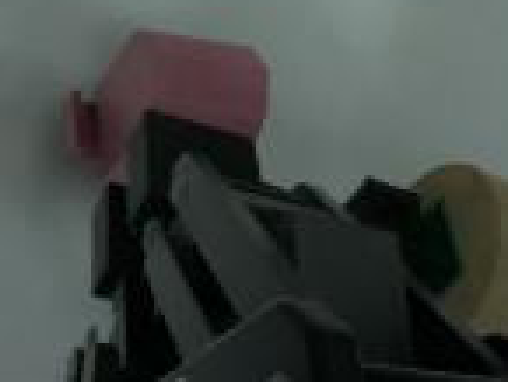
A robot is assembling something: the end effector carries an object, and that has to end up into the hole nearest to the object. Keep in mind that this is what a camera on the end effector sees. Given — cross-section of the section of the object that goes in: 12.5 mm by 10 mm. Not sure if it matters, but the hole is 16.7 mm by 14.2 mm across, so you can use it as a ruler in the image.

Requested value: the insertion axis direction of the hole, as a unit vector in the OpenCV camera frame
[0.86, 0.39, 0.33]
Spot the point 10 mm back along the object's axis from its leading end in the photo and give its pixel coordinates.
[360, 221]
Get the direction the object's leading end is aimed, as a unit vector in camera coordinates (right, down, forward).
[0.89, 0.35, 0.29]
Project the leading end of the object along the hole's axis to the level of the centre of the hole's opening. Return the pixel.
[418, 240]
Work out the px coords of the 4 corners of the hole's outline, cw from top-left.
[439, 201], [461, 272], [409, 323], [393, 252]
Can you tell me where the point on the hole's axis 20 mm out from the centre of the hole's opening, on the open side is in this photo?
[328, 226]
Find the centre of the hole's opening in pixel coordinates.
[425, 261]
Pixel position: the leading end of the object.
[408, 236]
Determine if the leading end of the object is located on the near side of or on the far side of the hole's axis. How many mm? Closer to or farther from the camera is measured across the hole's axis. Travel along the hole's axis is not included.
4.6 mm to the far side
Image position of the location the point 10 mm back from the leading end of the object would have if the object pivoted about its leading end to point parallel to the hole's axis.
[361, 219]
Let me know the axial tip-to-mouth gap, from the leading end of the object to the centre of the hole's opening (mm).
2.2
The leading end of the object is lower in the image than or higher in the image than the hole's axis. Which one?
Higher
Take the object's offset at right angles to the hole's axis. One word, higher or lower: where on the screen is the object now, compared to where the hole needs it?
higher
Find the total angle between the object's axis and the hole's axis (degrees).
4
